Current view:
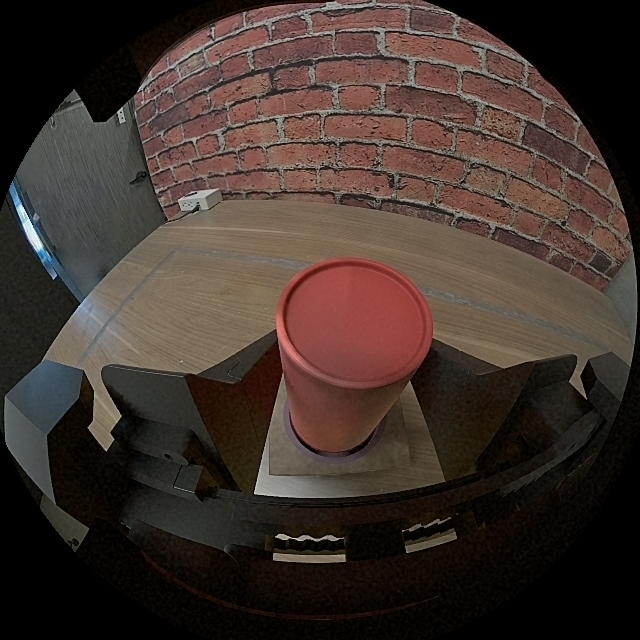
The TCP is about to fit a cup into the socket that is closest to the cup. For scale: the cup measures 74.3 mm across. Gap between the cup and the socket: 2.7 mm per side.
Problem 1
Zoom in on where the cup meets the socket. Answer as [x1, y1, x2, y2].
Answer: [220, 190, 480, 450]
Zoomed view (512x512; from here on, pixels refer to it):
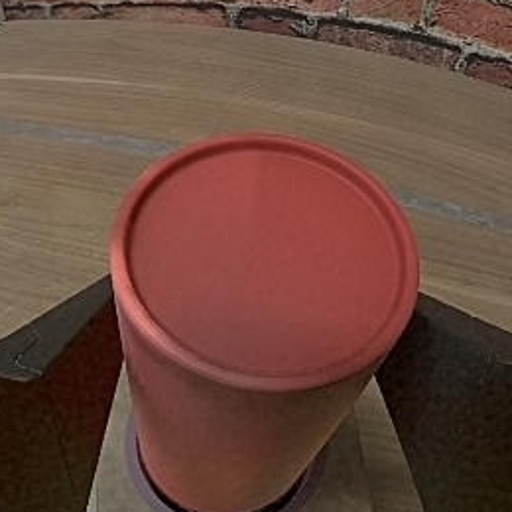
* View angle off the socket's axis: 16 degrees
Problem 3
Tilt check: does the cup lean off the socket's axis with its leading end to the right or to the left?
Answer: Left
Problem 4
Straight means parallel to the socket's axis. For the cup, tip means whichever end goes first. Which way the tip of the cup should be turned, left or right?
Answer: It should be turned to the right.
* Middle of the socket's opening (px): (226, 438)
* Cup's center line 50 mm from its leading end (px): (233, 398)
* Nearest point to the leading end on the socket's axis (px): (226, 433)
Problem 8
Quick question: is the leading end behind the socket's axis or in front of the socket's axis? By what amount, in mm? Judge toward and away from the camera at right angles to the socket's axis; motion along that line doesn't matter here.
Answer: Behind, 0.5 mm
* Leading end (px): (225, 432)
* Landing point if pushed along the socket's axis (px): (225, 437)
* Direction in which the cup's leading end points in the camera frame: [0.00, 0.57, 0.82]
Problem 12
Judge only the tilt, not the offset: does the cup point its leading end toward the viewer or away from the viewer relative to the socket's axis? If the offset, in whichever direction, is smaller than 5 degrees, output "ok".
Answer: ok
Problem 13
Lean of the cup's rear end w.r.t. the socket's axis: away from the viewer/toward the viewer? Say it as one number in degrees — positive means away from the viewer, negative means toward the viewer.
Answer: -4
